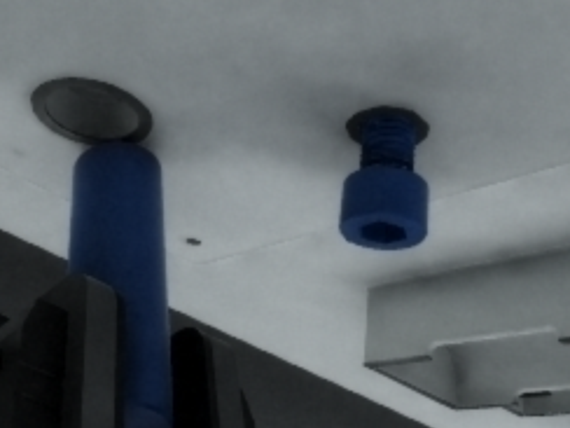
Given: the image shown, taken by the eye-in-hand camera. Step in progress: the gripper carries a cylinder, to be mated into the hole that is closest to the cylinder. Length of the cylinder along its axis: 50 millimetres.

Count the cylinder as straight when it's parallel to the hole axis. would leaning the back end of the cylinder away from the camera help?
yes

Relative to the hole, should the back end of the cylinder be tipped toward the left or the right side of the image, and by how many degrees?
Toward the left side, 9 degrees

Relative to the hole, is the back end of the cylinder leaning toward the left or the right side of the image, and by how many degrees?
Toward the right side, 9 degrees

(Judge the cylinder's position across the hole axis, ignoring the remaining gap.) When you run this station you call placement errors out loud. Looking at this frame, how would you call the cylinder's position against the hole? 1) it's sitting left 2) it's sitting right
2

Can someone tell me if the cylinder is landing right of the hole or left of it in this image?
It's landing right of it.

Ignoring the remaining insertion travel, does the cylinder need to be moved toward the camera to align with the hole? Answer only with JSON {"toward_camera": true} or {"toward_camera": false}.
{"toward_camera": true}

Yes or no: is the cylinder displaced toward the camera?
No

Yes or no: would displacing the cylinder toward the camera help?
Yes
